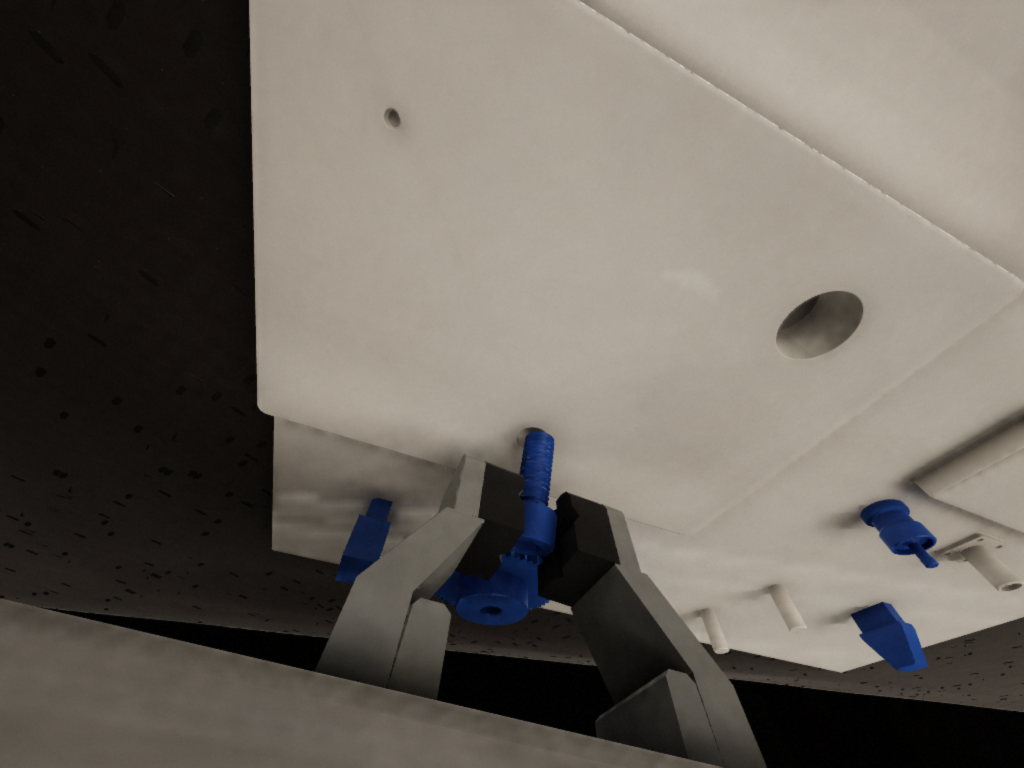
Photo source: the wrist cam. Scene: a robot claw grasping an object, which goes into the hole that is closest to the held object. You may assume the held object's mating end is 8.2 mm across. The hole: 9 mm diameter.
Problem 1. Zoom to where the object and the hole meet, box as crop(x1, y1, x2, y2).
crop(430, 370, 650, 590)
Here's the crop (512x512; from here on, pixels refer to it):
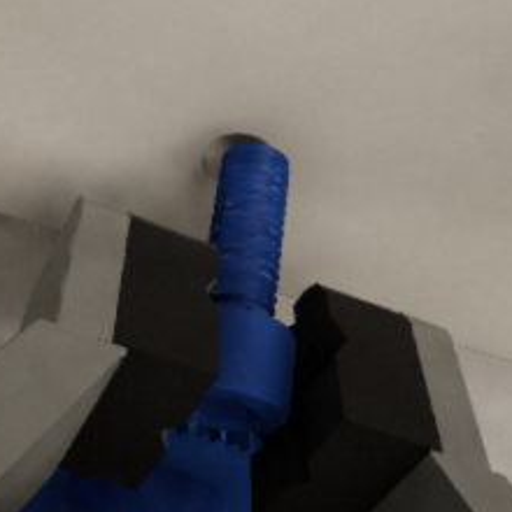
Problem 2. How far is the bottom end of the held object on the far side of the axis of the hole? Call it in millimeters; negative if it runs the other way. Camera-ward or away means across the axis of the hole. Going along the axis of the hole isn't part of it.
-3.3
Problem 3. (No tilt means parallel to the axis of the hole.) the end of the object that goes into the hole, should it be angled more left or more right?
left
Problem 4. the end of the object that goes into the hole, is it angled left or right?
right
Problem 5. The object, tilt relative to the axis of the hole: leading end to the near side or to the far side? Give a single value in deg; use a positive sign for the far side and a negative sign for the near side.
-11.4
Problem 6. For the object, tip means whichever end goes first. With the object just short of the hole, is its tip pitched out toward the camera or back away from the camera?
Out toward the camera
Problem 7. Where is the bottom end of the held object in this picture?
[255, 162]
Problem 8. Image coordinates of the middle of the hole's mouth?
[237, 161]
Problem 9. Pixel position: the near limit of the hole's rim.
[236, 134]
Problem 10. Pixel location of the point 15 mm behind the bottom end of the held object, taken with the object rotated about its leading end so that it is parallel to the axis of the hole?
[260, 267]
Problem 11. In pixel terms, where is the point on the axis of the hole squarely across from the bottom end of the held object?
[238, 182]
